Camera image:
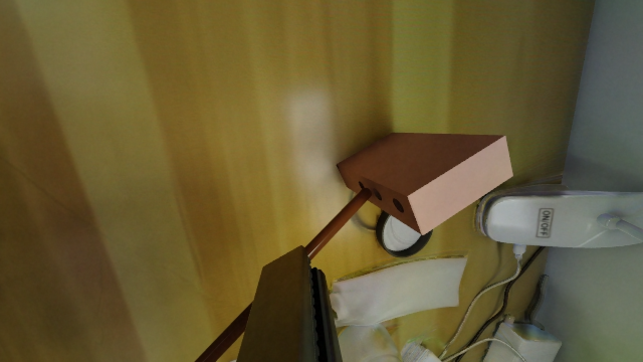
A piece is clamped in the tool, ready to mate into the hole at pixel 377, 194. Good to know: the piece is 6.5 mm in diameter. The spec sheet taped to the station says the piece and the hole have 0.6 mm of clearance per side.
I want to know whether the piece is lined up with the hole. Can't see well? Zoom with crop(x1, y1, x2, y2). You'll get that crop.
crop(300, 160, 410, 270)
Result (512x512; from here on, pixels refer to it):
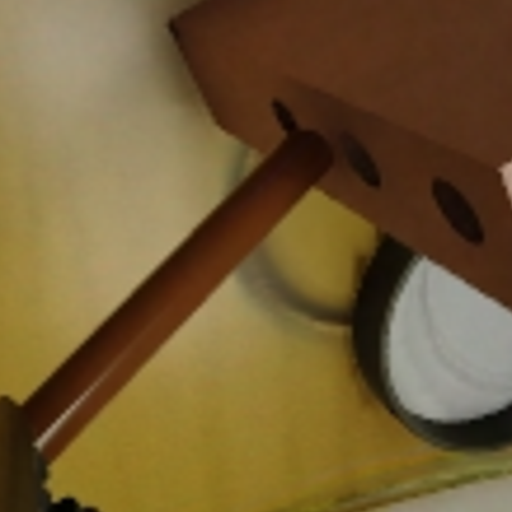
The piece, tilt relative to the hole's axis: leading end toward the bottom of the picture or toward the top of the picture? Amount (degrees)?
13.3° up
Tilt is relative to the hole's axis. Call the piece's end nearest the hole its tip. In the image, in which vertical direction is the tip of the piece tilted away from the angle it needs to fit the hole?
Up
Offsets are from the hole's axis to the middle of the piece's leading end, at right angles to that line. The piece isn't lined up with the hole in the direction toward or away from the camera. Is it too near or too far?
Too far
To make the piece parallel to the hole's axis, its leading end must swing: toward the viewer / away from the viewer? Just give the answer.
Toward
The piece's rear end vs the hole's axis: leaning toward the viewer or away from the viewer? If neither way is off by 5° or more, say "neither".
Toward
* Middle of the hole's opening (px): (359, 159)
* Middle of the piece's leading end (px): (315, 145)
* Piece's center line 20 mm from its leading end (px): (210, 253)
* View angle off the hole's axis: 71.9°
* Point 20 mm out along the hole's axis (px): (212, 248)
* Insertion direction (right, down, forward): [0.86, -0.49, 0.14]
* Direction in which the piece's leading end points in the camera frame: [0.68, -0.61, 0.41]
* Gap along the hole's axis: 1.5 mm
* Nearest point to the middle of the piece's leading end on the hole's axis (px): (348, 166)
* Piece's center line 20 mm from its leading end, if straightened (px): (175, 228)
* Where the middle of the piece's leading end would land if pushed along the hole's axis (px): (325, 138)
